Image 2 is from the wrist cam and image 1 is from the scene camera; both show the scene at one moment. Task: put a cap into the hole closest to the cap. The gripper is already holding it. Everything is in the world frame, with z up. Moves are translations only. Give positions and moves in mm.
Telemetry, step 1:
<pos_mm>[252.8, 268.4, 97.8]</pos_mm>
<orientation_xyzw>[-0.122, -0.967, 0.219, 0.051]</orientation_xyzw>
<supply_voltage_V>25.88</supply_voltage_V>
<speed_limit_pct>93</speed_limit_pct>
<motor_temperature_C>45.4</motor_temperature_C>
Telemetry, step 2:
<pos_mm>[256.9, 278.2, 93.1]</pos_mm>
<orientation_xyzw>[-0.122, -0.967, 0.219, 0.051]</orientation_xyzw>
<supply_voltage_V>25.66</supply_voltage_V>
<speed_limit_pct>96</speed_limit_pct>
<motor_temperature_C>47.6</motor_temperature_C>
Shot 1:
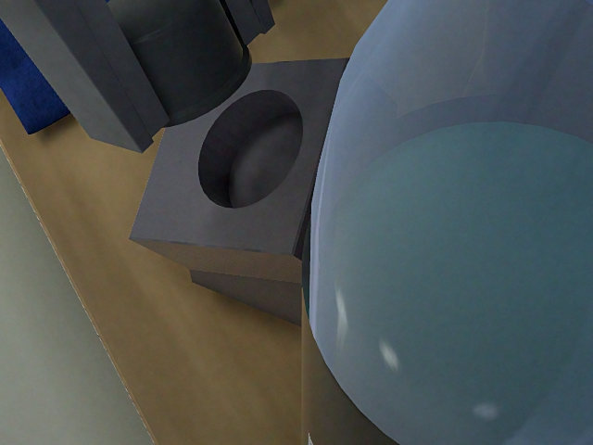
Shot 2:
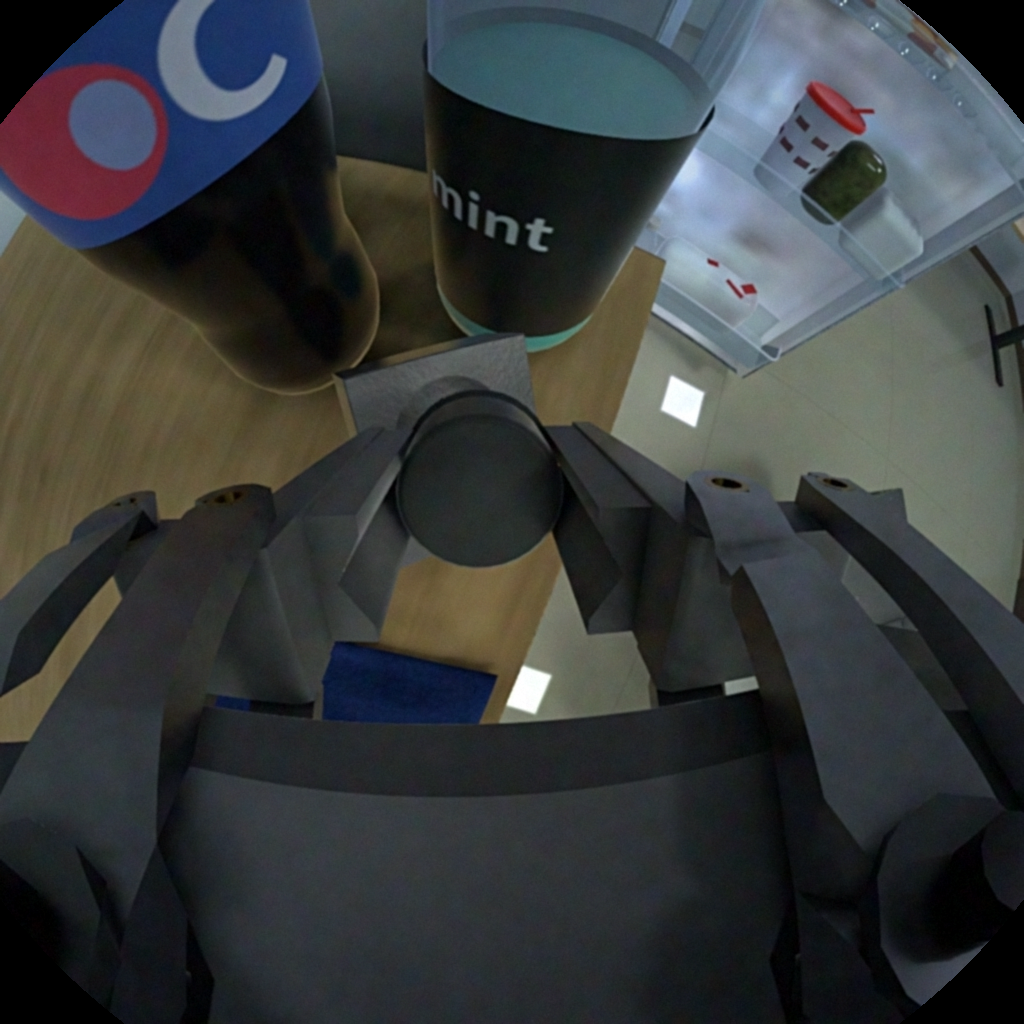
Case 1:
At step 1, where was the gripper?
[252.8, 268.4, 97.8]

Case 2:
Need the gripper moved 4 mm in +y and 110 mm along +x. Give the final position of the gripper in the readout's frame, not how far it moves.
[366.9, 282.2, 93.1]
